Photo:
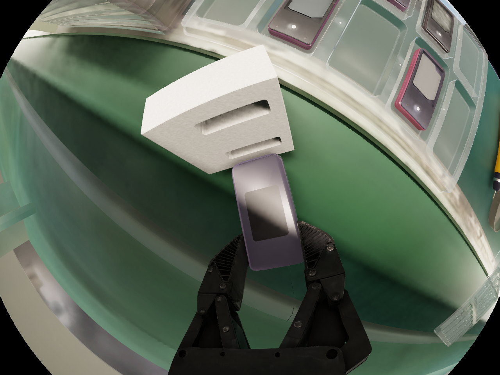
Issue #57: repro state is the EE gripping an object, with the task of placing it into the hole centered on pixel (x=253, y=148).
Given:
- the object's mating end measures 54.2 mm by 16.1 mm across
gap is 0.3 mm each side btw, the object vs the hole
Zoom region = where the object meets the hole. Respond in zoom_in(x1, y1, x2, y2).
zoom_in(150, 110, 360, 320)
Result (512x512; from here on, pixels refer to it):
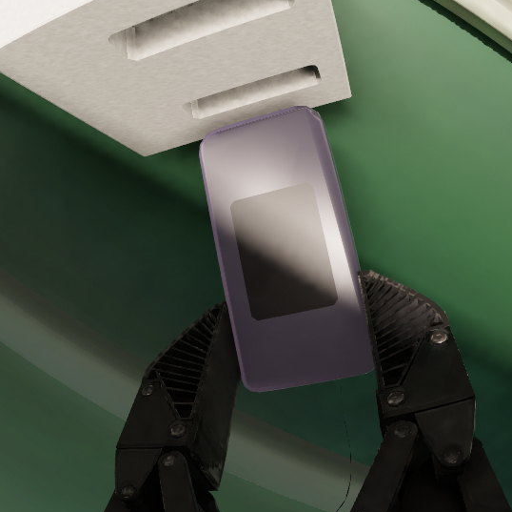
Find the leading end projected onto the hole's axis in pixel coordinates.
(253, 100)
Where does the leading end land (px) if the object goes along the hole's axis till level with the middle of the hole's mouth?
(256, 114)
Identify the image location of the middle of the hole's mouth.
(251, 93)
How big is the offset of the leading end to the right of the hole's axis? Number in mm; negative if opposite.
+0.2
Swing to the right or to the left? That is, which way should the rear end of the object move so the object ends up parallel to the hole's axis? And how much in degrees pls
1° left
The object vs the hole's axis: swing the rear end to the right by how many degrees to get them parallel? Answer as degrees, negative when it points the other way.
-1
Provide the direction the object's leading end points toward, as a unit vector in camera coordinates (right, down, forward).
[-0.19, -0.95, 0.24]
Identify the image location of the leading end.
(258, 121)
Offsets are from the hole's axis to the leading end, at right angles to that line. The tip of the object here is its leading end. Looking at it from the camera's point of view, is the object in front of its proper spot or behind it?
behind
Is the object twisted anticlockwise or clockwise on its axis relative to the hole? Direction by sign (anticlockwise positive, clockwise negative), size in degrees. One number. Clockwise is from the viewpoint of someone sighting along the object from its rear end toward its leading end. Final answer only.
-1
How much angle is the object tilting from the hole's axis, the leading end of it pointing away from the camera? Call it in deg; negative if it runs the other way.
-3
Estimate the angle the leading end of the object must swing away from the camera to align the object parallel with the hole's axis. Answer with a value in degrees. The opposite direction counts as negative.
+3
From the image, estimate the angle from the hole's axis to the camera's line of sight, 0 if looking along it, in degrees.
62
